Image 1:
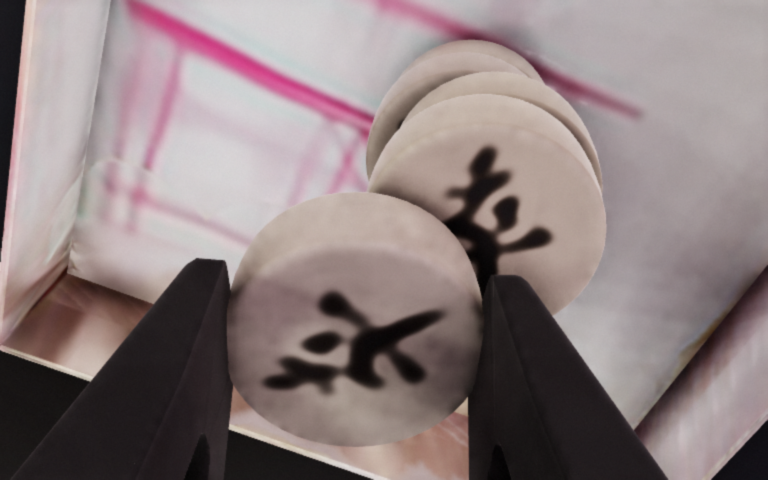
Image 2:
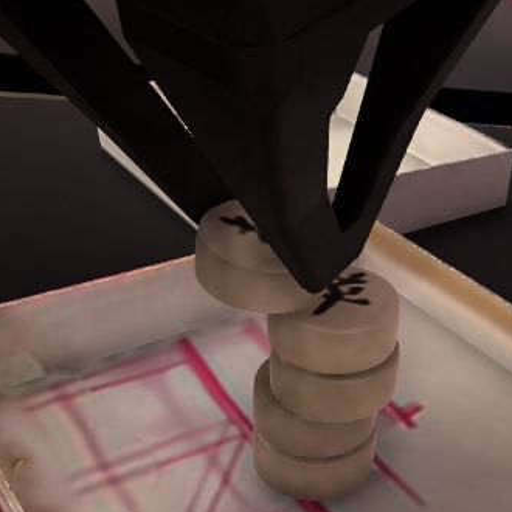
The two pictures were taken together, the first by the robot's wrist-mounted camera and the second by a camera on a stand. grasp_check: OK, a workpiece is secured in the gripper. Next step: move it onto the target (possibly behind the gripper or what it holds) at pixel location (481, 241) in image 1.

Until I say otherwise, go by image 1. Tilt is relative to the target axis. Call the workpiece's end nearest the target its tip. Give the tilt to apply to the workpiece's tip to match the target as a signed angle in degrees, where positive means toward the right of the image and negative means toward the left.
+7°

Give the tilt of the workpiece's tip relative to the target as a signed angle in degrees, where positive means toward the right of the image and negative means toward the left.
-7°

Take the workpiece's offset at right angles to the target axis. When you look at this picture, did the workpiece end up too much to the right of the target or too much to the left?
left

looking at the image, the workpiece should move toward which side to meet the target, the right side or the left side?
the right side

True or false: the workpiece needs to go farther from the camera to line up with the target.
False

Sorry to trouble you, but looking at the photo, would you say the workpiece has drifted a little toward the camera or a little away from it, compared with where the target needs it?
away

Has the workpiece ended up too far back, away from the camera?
Yes
